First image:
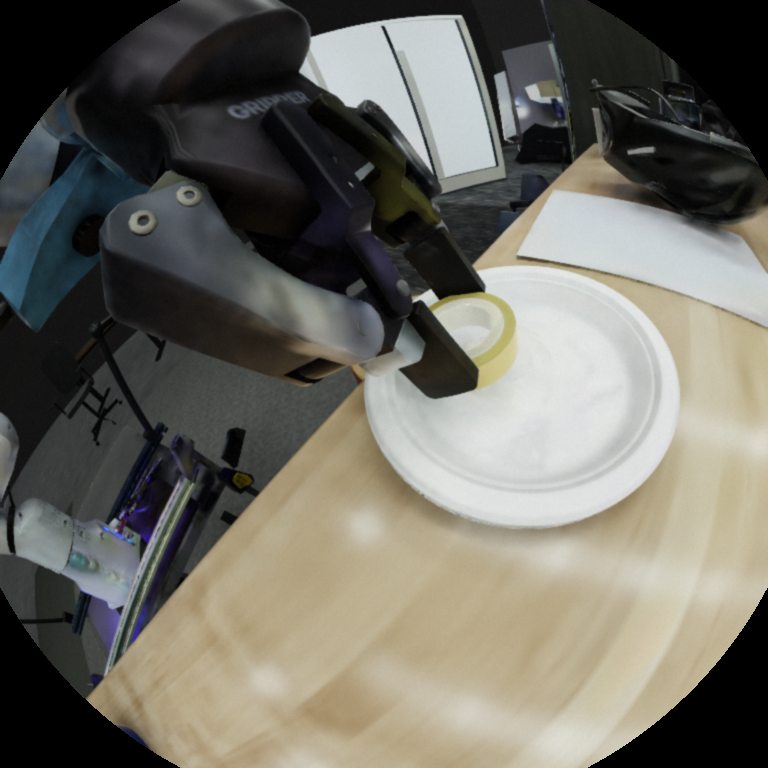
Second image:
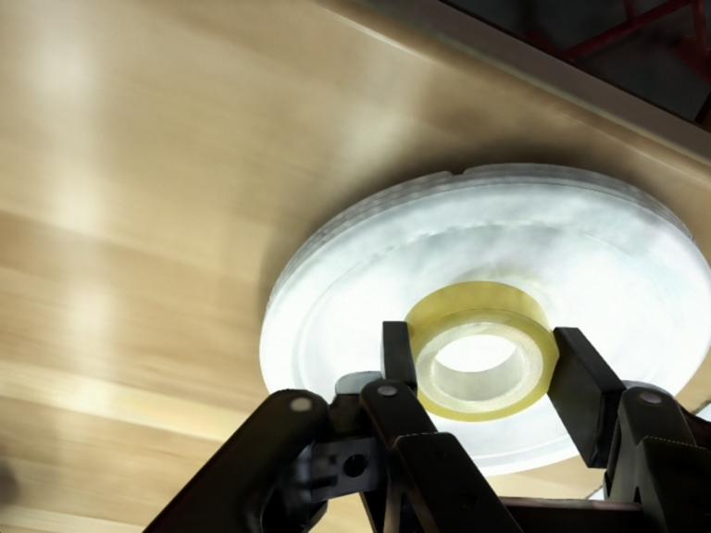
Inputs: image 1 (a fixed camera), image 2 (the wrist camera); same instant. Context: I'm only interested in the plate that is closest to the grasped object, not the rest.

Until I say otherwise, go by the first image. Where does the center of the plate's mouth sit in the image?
x=525, y=350

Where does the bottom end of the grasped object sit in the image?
x=466, y=348

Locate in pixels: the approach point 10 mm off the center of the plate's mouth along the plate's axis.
x=526, y=333

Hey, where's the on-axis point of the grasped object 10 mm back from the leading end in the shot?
x=460, y=331

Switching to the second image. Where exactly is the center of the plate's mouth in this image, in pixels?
x=480, y=370

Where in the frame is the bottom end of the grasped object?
x=473, y=340

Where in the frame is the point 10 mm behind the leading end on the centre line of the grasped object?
x=477, y=363

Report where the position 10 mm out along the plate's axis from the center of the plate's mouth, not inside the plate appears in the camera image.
x=485, y=394

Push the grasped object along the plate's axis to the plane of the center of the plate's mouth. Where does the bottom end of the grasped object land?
x=468, y=320

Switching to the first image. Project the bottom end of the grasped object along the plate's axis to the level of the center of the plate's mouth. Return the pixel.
x=468, y=361

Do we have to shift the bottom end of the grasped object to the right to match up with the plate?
yes

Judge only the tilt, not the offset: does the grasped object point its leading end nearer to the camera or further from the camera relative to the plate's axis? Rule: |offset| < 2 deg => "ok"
further

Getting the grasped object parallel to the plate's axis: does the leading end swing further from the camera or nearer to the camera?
nearer

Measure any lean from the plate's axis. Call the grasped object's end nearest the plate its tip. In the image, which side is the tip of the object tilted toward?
Right
